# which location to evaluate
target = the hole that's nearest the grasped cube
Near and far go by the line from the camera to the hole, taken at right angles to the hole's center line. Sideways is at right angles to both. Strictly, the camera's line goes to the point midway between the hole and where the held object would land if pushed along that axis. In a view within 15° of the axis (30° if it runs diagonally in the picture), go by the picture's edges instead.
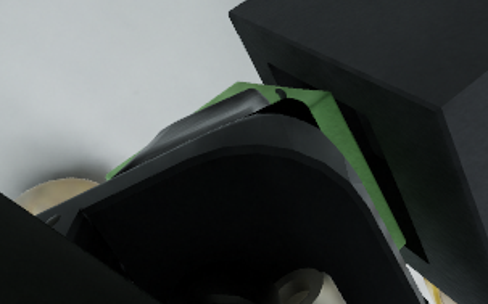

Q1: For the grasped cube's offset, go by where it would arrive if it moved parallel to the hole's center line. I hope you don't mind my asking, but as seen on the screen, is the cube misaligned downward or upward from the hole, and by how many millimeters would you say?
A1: Upward, 3.6 mm
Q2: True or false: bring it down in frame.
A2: True
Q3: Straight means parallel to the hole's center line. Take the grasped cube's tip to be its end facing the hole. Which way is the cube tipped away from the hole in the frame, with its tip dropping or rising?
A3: rising
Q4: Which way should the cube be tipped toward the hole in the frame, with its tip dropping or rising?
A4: dropping
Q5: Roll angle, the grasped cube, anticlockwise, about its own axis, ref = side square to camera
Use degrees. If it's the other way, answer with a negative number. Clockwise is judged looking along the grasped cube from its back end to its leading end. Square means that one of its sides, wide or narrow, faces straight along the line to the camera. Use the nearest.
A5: -29
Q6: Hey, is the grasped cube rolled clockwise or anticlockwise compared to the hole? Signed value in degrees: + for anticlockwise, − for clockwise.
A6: 10
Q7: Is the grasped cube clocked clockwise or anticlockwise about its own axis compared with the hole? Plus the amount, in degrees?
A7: 10° anticlockwise
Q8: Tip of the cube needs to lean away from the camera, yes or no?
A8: No
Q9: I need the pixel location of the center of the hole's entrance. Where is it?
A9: (344, 159)
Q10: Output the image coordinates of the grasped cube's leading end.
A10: (319, 156)
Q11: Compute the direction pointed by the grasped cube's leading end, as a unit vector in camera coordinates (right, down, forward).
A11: [0.70, -0.54, 0.46]
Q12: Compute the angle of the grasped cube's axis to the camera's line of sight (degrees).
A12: 67
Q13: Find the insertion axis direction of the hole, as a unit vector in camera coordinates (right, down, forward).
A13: [0.78, -0.54, 0.32]
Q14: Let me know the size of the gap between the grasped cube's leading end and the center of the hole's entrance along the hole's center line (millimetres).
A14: 3.8
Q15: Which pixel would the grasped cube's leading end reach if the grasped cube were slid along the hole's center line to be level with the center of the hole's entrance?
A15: (333, 145)
